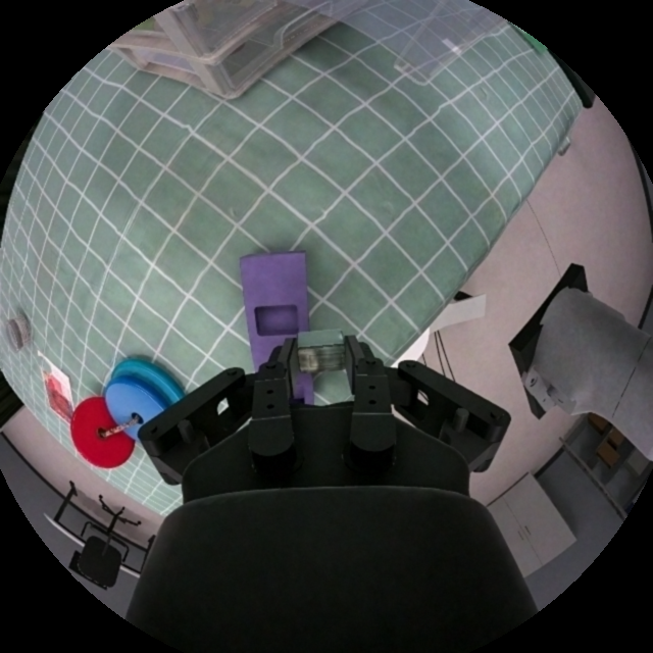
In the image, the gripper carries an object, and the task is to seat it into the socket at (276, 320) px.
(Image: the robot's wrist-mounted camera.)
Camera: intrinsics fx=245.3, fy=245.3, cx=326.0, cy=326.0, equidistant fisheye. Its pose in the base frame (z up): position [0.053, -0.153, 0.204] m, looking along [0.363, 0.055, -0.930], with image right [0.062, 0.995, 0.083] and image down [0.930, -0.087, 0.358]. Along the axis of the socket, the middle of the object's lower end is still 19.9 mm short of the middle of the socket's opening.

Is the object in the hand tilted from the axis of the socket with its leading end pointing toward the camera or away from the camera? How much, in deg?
toward, 11 degrees
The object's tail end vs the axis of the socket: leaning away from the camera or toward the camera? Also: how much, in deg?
away, 11 degrees
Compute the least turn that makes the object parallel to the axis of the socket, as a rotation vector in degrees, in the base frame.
[-1, -11, 0]
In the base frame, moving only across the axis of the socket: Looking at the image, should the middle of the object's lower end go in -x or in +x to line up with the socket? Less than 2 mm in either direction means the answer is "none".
-x
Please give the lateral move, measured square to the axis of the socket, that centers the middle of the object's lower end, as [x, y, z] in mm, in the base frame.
[-12.1, -30.9, 0.0]
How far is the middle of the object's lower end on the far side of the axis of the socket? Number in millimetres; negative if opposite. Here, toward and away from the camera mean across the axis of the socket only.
6.6
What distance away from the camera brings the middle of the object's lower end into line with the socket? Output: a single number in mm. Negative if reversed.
-6.6
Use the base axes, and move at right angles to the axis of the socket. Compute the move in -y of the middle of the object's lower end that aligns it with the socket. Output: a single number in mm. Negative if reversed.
30.9
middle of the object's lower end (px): (320,342)
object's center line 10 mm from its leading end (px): (321,351)
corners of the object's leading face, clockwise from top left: (296,331), (342,327), (342,353), (299,357)
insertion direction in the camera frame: [-0.08, -0.36, 0.93]
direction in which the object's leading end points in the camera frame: [-0.08, -0.53, 0.84]
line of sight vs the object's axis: 36 degrees
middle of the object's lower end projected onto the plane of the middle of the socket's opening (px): (318,332)
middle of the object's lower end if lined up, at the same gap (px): (273,330)
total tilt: 11 degrees
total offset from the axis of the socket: 33.2 mm
